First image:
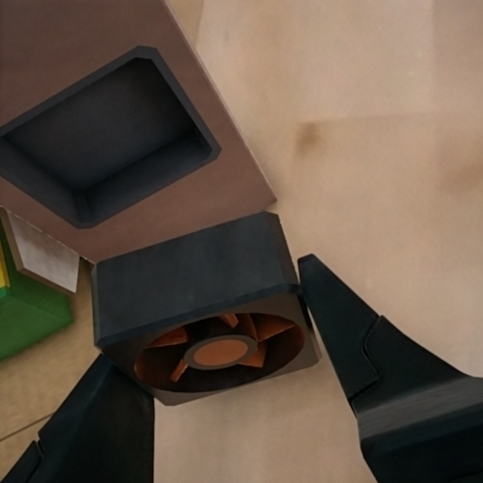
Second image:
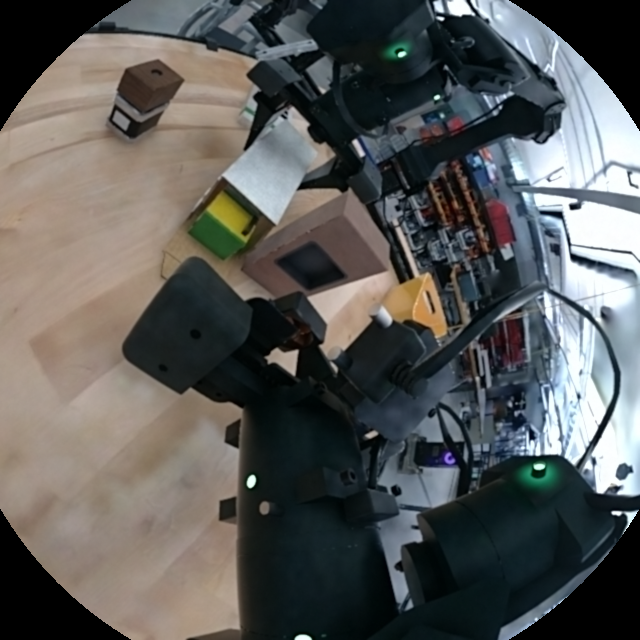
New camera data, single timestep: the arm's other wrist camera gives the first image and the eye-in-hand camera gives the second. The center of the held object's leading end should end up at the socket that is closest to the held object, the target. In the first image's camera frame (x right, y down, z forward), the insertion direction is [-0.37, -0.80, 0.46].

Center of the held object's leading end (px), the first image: (207, 281)
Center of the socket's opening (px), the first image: (111, 152)
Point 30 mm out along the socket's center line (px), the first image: (145, 248)
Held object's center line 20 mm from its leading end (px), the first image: (221, 357)
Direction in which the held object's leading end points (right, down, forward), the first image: [-0.20, -0.79, 0.58]
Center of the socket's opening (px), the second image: (310, 269)
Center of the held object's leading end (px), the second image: (294, 314)
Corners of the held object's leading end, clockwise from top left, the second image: (258, 304), (301, 288), (329, 325), (288, 336)
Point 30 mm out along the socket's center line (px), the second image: (301, 297)
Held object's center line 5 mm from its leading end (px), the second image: (292, 319)
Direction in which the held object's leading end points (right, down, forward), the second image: [0.16, -0.73, 0.67]
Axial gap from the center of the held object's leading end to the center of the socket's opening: 38.1 mm
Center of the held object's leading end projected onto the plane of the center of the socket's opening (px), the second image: (304, 278)
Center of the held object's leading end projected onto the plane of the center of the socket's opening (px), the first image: (159, 163)
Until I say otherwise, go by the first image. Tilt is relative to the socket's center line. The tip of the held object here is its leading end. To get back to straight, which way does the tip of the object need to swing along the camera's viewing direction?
Toward the camera
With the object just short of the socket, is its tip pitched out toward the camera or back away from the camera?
Back away from the camera
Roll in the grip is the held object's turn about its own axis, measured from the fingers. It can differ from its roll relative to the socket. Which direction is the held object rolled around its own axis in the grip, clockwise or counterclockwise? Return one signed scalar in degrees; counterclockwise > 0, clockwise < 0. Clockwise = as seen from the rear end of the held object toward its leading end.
-10
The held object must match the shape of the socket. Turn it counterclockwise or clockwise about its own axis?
Counterclockwise
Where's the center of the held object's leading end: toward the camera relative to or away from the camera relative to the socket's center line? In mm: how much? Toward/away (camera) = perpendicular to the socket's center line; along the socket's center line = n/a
Away, 10.6 mm
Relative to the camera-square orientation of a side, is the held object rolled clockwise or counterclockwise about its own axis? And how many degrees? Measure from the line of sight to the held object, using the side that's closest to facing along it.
Counterclockwise, 11°
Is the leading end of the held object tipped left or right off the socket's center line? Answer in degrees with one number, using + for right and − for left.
10
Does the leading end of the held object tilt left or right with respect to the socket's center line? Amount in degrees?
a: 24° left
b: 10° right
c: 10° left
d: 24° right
b
